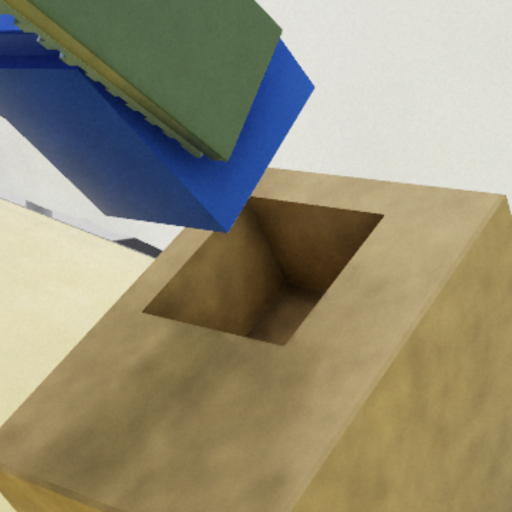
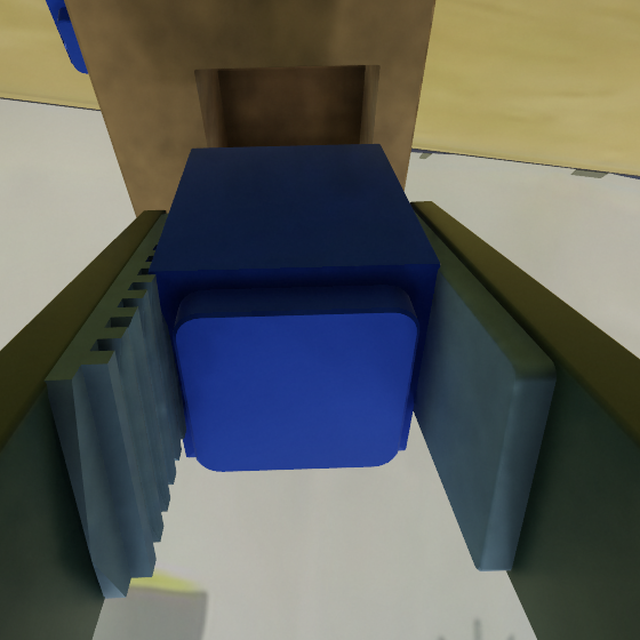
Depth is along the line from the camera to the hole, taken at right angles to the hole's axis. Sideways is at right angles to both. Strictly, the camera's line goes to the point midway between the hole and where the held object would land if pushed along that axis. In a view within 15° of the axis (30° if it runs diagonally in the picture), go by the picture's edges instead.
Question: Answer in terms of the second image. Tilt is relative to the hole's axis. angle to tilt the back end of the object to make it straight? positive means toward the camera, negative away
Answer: -13°
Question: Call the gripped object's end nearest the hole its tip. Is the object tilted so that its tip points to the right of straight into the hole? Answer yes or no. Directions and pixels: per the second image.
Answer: no
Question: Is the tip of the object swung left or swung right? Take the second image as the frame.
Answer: It's swung left.
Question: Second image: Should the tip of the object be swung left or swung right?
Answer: It should be swung right.
